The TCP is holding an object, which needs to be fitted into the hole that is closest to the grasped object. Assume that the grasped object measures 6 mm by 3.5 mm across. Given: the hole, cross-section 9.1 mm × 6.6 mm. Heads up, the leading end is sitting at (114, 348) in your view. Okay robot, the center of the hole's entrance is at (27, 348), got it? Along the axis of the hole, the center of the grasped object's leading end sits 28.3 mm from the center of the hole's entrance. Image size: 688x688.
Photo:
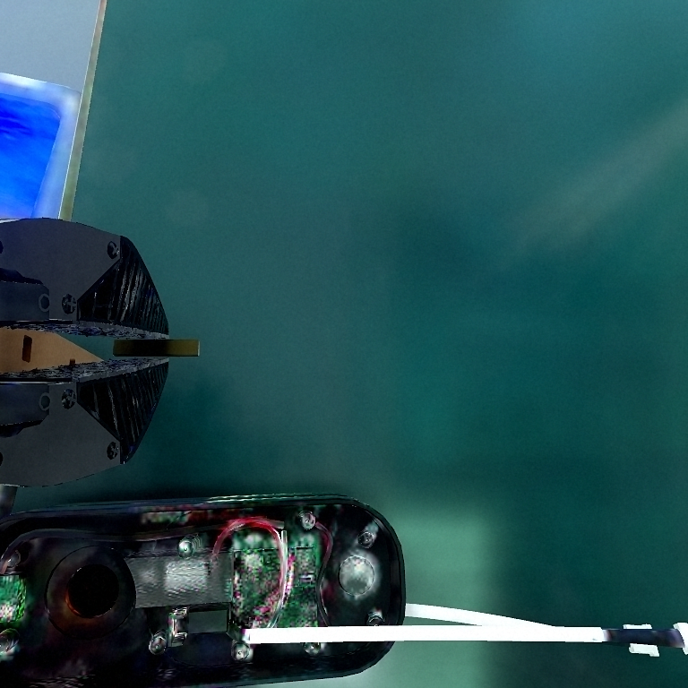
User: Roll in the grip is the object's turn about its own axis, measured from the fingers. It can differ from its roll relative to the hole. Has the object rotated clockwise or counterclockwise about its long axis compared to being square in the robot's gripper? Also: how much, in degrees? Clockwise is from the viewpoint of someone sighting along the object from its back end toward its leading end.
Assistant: Can't tell exactly from this view: probably between 37° clockwise and 8° clockwise. A closer look or another angle would help.

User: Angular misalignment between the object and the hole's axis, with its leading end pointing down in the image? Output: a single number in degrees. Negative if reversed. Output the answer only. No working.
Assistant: 0

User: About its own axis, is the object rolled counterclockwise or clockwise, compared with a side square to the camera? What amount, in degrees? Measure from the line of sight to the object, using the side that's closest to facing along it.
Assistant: Can't tell exactly from this view: somewhere between 22° clockwise and 7° counterclockwise. A closer look or another angle would help.

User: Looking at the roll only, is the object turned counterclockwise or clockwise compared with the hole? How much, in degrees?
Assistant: Unclear from this view: probably between 26° clockwise and 3° counterclockwise. I'd look again from closer, or from another side.

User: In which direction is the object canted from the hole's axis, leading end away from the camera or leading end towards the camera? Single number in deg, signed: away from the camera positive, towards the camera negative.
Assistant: 0

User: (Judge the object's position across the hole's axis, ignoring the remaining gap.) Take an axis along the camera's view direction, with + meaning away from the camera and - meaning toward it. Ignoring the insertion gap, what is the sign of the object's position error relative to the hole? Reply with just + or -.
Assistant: +

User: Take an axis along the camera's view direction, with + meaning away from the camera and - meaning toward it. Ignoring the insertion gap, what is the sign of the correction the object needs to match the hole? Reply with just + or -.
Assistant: -
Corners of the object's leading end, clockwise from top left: (113, 338), (116, 340), (115, 357), (112, 355)
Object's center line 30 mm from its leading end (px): (198, 348)
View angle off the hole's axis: 67°
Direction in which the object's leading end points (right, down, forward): [-0.99, 0.00, -0.14]
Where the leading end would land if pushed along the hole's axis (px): (31, 347)
